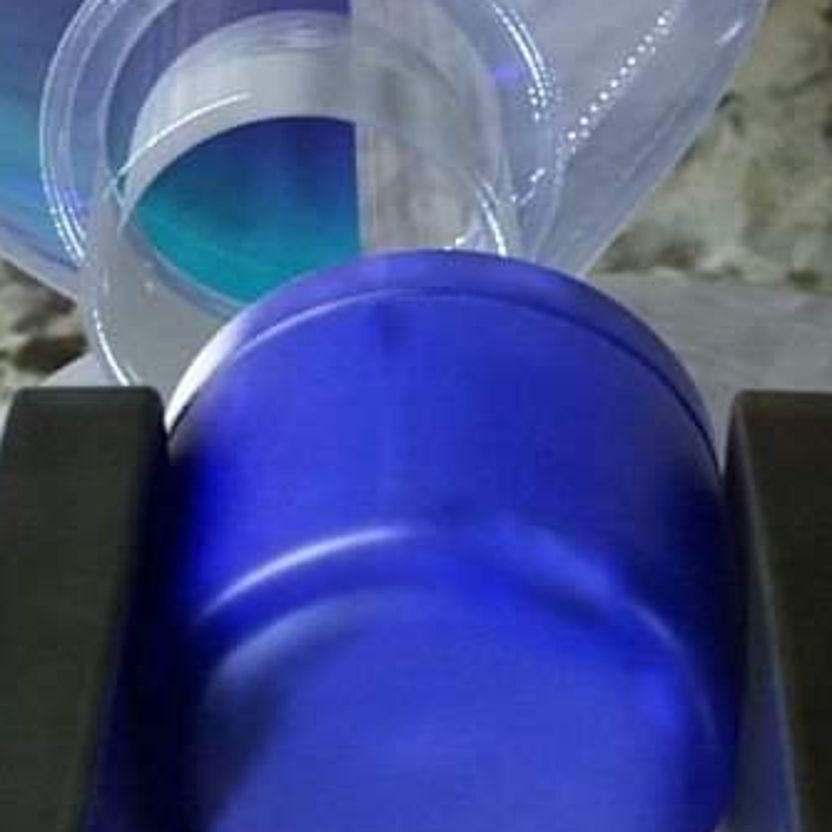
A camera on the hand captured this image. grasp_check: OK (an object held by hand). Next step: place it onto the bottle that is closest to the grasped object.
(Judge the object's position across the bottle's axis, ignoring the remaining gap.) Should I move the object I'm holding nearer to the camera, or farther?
I should move it nearer.
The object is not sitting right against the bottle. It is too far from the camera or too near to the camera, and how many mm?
Too far from the camera, by 7.3 mm.
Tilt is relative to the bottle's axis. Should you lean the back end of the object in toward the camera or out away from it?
toward
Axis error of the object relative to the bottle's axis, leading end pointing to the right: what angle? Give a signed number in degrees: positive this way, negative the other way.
3.2
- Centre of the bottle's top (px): (303, 293)
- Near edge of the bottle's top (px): (291, 82)
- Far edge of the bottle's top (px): (314, 485)
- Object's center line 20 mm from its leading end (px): (434, 733)
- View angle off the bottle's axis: 27.1°
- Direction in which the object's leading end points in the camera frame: [0.00, -0.59, 0.81]
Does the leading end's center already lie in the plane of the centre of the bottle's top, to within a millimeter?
No
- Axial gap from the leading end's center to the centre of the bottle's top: 9.5 mm
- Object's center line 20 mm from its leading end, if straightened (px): (457, 705)
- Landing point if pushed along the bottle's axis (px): (431, 400)
